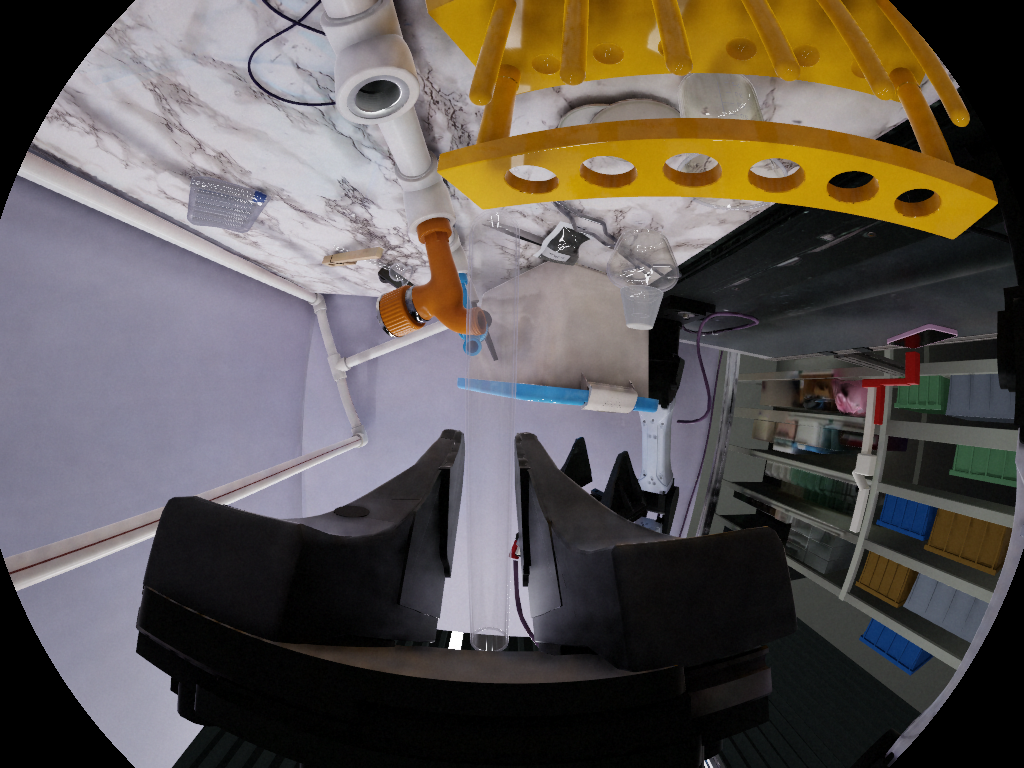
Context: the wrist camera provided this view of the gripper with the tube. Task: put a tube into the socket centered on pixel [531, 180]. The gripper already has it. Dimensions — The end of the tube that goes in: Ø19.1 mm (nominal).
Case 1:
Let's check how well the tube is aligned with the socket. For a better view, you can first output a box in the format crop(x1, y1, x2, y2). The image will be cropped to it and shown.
crop(350, 60, 620, 330)
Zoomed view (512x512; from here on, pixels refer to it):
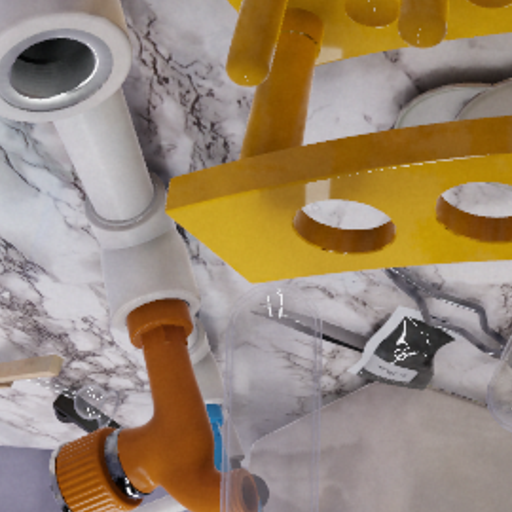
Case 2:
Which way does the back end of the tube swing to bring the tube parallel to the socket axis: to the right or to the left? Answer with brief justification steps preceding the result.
Leading end at (276, 285)
30 mm back along its center line: (271, 425)
If it were straight, that would be at (256, 420)
The difference has a component of 14.9 px to the right
At about 5.03 px/mm, that's 14.9 / 5.03 = 3.0 mm
Its back end leans asin(3.0 / 30) = 6° that way, so its leading end points to the left
=> Left
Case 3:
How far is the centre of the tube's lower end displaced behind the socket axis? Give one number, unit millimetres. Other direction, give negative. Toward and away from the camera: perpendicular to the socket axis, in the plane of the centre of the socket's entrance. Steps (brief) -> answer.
Leading end at (276, 285), socket at (344, 228)
Gap along the axis ≈ 16.6 mm
Pushed straight in, it lands at (286, 220)
Its miss has a component of 0.8 px toward the viewer
Scale that way ≈ 2.36 px/mm
Offset = 0.8 / 2.36 = 0.3 mm
=> -0.3
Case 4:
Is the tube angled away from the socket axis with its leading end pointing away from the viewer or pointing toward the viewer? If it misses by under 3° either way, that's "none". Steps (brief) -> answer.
If it were straight, the tube would be seen about 63° from end-on
It's seen about 70° from end-on
Its back end leans 70 - 63 = 7° away from the viewer, so its leading end points toward the viewer
=> Toward
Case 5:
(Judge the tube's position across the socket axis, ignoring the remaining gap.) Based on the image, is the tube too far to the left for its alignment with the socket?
Yes
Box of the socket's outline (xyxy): [293, 200, 395, 253]
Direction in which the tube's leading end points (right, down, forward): [0.03, -0.99, -0.12]
